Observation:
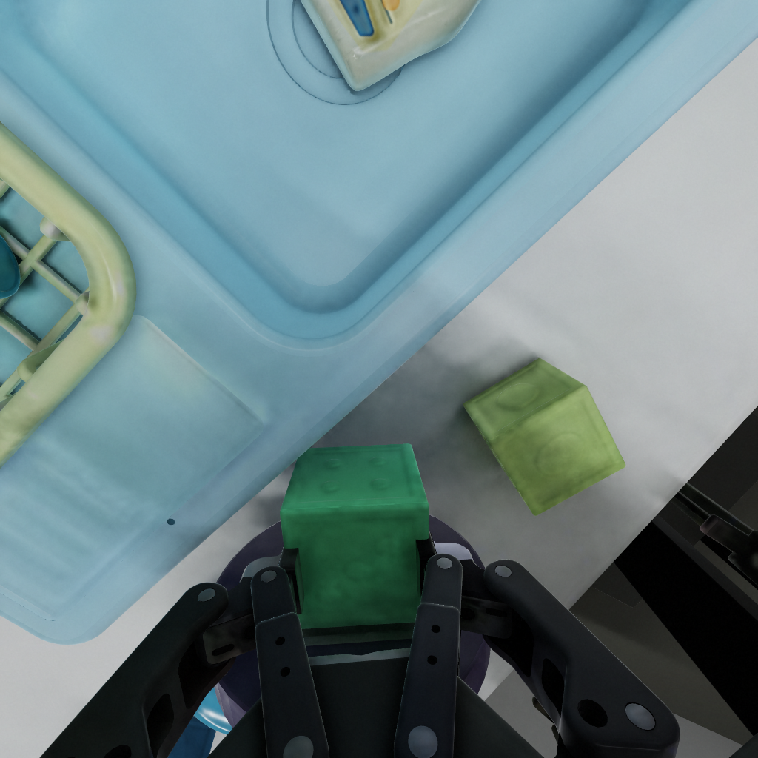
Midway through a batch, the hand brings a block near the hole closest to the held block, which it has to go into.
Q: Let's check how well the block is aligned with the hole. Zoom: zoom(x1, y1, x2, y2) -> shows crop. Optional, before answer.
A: zoom(210, 390, 490, 670)
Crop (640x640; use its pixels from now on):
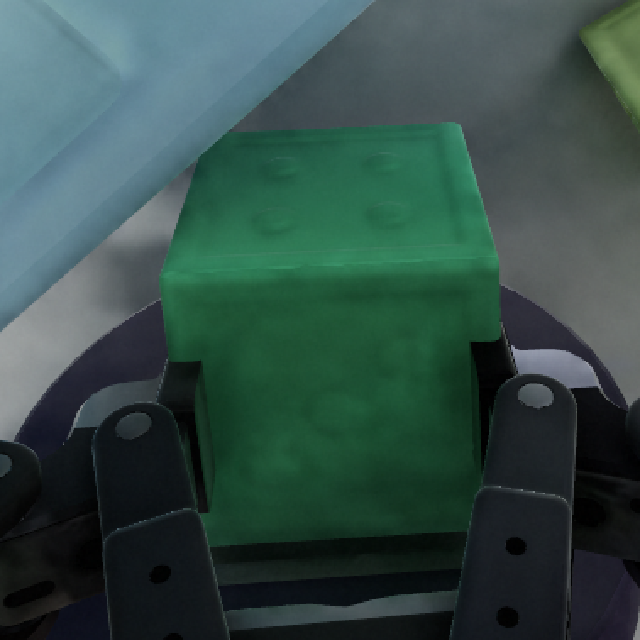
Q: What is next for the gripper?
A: Swing the block's rear end 3° toward the viewer, pivoting on its leading end. Move the block 5.4 mm to the left and 4.2 mm away from the viewer. Then push it straight in.
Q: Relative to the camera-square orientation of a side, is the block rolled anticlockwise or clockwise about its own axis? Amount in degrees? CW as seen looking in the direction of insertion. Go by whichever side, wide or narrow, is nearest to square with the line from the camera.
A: 2° clockwise
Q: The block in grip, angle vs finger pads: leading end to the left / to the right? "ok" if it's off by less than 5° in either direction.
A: ok
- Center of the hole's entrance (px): (321, 434)
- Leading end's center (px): (347, 429)
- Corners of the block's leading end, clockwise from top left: (227, 349), (465, 337), (504, 534), (190, 553)
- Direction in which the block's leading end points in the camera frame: [0.03, 0.96, 0.26]
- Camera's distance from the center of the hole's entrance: 21.6 cm
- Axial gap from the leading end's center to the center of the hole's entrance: 4.6 mm
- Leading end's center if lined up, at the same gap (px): (320, 417)
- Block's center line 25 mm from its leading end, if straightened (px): (340, 326)
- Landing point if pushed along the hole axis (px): (348, 447)
